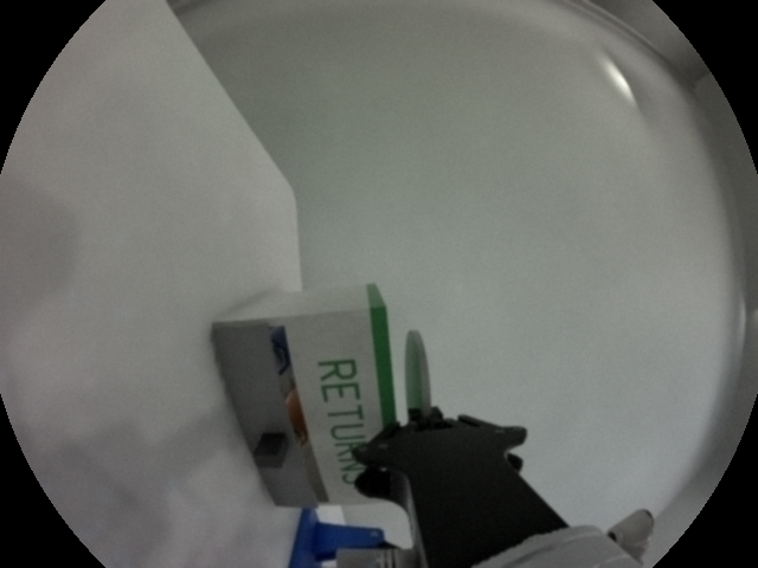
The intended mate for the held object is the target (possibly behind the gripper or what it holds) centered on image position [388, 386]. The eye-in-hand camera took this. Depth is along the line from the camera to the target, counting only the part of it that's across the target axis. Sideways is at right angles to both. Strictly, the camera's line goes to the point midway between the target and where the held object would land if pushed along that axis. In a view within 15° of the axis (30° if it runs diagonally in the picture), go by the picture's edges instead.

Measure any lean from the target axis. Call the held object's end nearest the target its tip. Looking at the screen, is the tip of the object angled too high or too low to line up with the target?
Too high
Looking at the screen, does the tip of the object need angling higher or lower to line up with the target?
Lower
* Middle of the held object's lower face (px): [411, 391]
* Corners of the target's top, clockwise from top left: [375, 282], [386, 305], [403, 500], [389, 423]
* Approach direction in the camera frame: [-0.99, 0.10, -0.05]
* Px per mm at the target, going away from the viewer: 0.1
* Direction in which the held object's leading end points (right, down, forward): [-1.00, 0.04, -0.02]
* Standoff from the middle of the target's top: 0.0178 m
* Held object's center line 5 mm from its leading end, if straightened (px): [417, 390]
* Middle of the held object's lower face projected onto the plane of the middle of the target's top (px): [390, 394]
